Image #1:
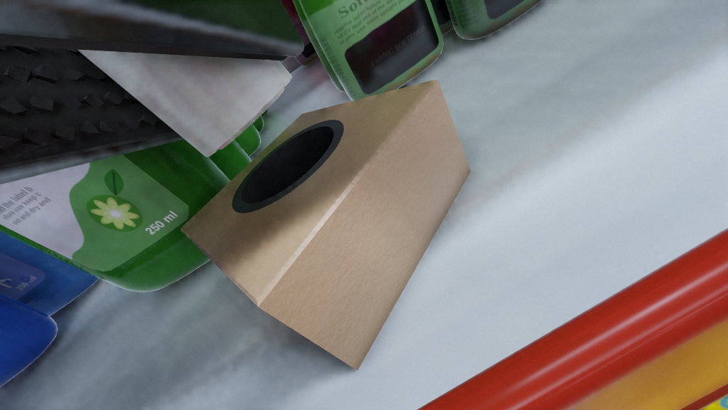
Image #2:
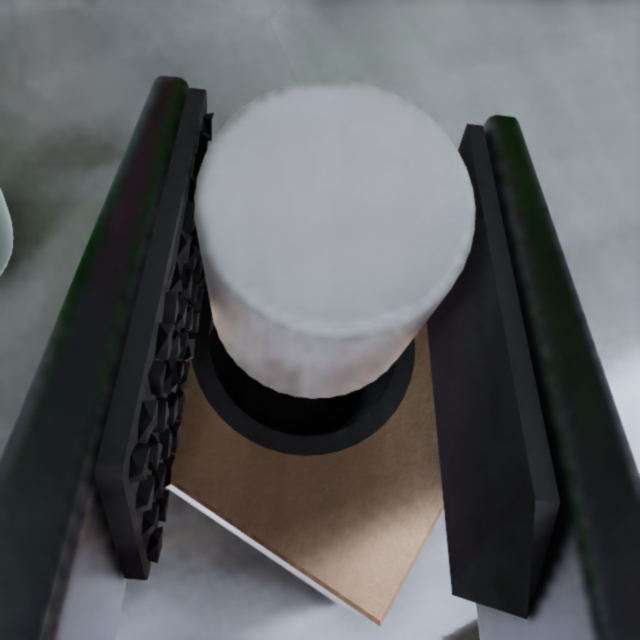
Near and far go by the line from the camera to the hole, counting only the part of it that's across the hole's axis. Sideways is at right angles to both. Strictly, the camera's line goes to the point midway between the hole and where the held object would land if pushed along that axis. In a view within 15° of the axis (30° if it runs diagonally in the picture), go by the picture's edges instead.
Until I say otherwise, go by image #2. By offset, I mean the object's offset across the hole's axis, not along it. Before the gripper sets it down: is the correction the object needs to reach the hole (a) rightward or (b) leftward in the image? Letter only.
a

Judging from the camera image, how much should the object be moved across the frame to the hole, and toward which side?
1.3 mm toward the right

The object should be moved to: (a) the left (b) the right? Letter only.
b

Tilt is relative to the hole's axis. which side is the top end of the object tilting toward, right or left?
left

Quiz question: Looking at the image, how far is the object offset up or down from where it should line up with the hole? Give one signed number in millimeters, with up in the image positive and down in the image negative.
+2.8 mm

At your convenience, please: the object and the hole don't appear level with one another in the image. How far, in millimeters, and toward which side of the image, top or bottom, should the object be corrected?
Toward the bottom, 2.8 mm

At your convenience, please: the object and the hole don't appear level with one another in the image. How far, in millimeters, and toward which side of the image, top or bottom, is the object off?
Toward the top, 2.8 mm
